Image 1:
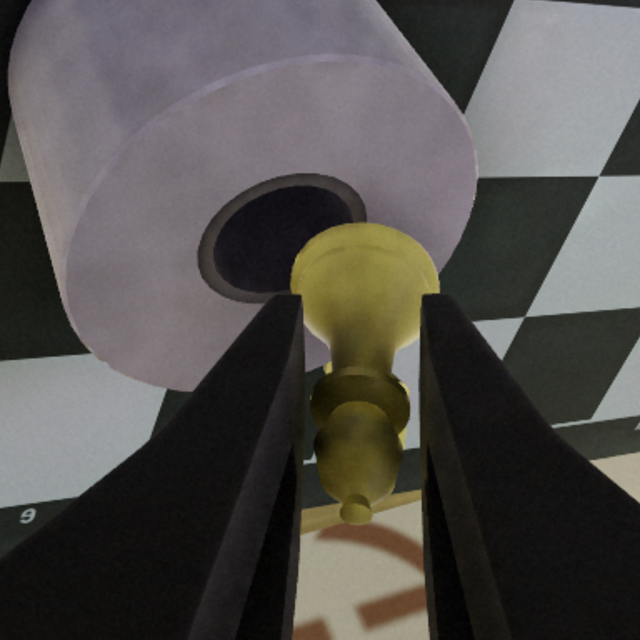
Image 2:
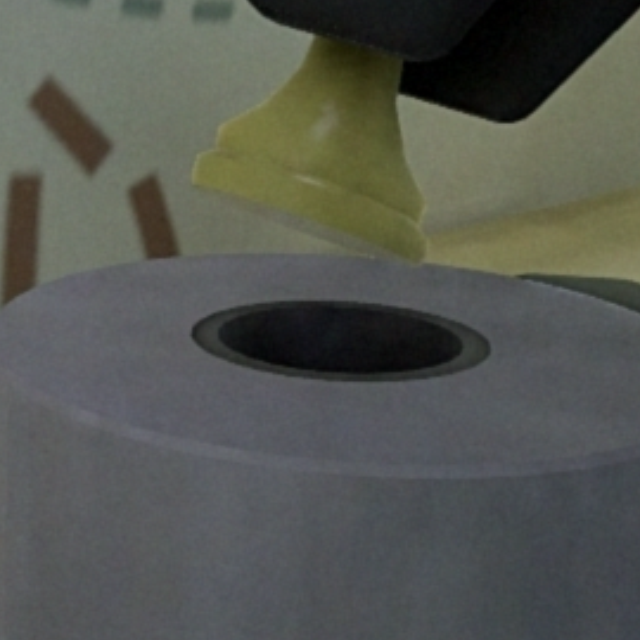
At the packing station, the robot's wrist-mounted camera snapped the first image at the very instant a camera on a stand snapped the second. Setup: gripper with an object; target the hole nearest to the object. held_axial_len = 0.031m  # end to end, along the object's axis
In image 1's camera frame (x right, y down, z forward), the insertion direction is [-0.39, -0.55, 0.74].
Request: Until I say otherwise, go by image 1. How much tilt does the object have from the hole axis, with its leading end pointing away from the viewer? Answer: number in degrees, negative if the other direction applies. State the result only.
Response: 14
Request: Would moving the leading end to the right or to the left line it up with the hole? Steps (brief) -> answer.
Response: Leading end at (365, 278), hole at (284, 240)
Gap along the axis ≈ 9.5 mm
Pushed straight in, it lands at (334, 223)
Its miss has a component of 52.2 px to the right
Scale that way ≈ 8.48 px/mm
Offset = 52.2 / 8.48 = 6.2 mm
Answer: left
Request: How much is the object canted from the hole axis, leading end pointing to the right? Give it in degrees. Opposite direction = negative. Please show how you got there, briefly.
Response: Leading end at (365, 278)
30 mm back along its center line: (364, 498)
If it were straight, that would be at (488, 499)
The difference has a component of 109.0 px to the left
At about 10.99 px/mm, that's 109.0 / 10.99 = 9.9 mm
Its tail end leans asin(9.9 / 30) = 19° that way, so its leading end points to the right
Answer: 19
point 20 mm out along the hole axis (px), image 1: (348, 367)
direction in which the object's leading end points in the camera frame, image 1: [-0.01, -0.50, 0.87]
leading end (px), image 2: (303, 225)
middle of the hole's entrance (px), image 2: (339, 337)
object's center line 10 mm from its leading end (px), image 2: (351, 89)
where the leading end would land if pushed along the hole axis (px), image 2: (298, 358)
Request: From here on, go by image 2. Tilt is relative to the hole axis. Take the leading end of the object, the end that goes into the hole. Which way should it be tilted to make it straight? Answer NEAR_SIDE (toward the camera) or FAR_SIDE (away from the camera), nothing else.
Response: FAR_SIDE
